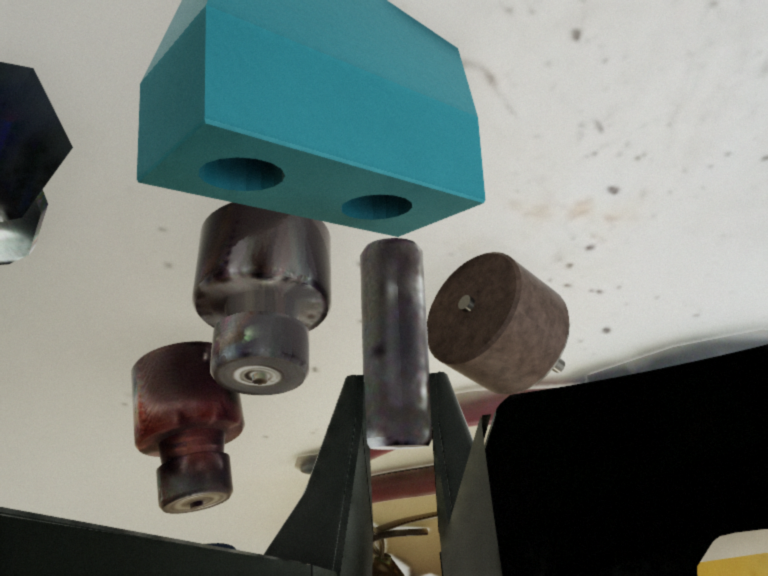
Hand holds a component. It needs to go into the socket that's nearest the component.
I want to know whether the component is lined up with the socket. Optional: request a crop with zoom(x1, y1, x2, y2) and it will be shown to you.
zoom(220, 150, 590, 520)
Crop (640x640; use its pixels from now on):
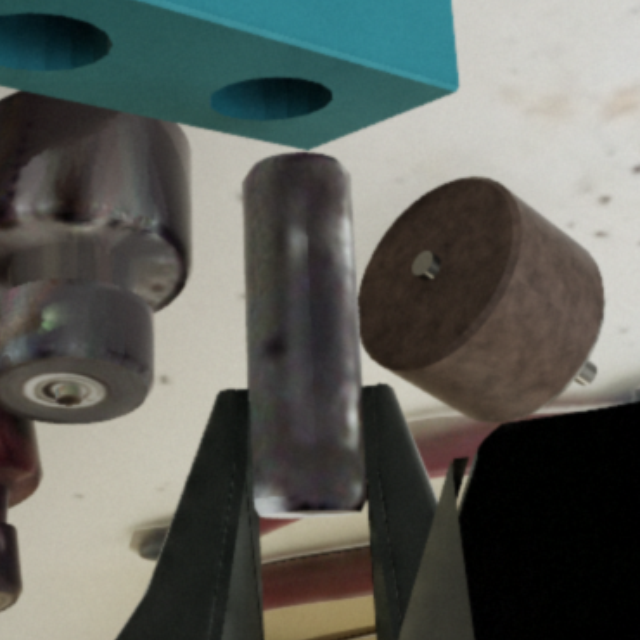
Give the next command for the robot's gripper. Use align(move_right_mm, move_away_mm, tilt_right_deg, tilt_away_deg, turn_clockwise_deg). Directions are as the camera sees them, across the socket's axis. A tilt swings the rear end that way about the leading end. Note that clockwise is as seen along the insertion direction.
align(-2.5, -0.5, 1, 5, 0)
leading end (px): [296, 169]
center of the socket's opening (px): [270, 100]
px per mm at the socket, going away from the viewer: 3.1
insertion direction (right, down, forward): [-0.05, -0.97, 0.22]
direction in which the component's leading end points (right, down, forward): [-0.04, -0.95, 0.31]
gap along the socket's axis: 8.2 mm
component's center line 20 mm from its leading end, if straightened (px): [306, 347]
